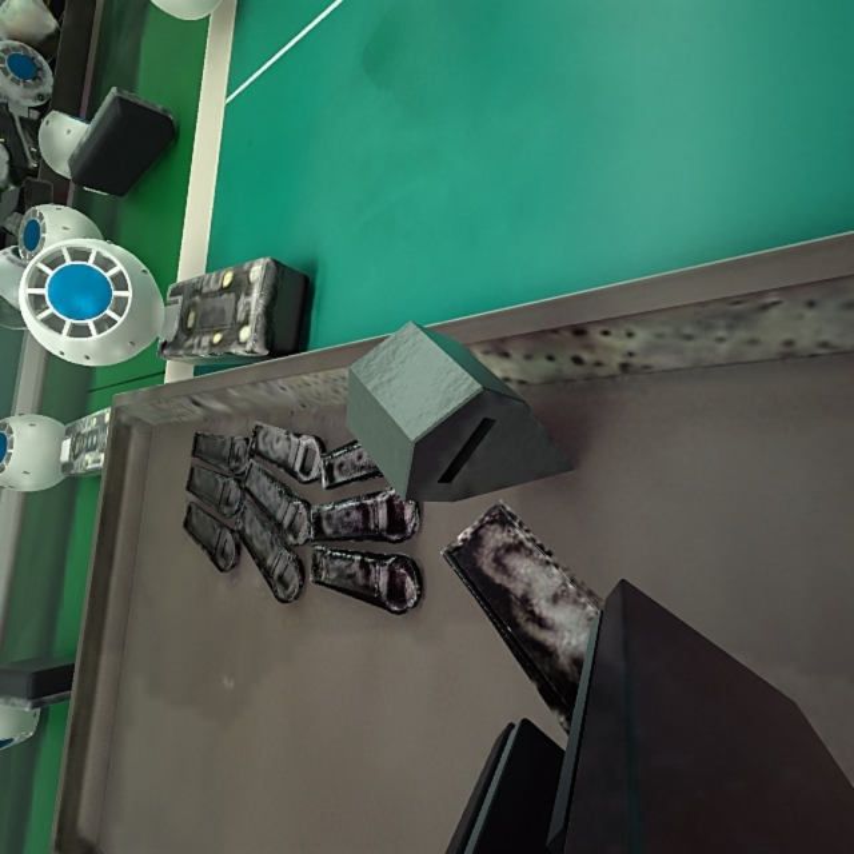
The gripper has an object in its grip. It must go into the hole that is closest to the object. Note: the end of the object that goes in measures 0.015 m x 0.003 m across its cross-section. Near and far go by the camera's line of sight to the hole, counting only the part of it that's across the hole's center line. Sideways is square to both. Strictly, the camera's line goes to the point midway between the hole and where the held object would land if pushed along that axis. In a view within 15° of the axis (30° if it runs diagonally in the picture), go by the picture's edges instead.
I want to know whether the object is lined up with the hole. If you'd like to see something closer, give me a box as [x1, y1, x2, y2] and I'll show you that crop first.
[230, 370, 600, 740]
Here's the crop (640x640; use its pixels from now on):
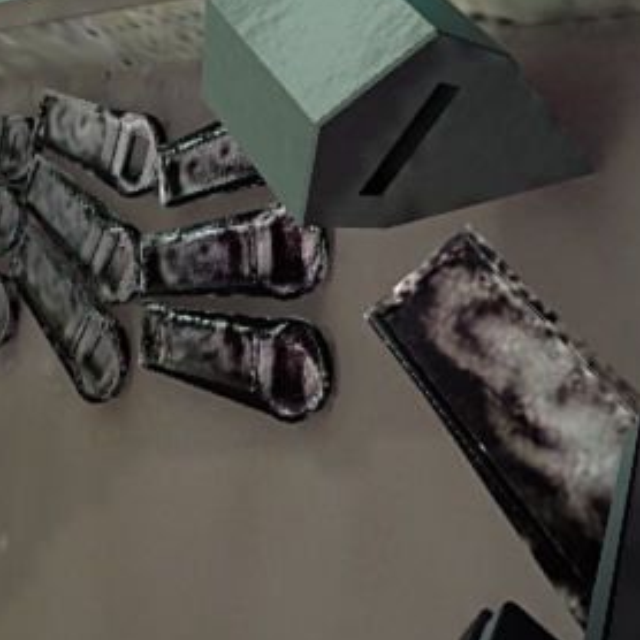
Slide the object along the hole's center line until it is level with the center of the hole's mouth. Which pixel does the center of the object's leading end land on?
(351, 190)
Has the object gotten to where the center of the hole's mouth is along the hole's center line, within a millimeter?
No
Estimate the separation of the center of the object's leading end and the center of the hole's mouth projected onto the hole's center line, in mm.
12.7 mm
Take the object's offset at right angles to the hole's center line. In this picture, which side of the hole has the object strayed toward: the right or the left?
It has strayed toward the left.
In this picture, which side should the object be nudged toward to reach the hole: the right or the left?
It should be nudged toward the right.
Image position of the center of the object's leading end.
(419, 271)
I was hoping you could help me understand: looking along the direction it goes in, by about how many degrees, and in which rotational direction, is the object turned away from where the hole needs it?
24.8° clockwise
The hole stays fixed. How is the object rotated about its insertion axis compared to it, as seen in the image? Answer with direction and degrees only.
clockwise 24.8 degrees
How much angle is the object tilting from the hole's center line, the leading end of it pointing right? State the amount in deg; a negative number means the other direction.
-0.5
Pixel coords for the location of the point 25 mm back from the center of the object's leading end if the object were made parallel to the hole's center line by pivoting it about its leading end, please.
(589, 476)
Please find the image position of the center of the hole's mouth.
(409, 141)
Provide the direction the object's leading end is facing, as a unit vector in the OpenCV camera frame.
[-0.56, -0.60, 0.57]
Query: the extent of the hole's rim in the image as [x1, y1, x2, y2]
[358, 81, 461, 196]
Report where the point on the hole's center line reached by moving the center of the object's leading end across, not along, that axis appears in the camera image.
(481, 218)
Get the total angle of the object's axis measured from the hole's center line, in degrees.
0.5°
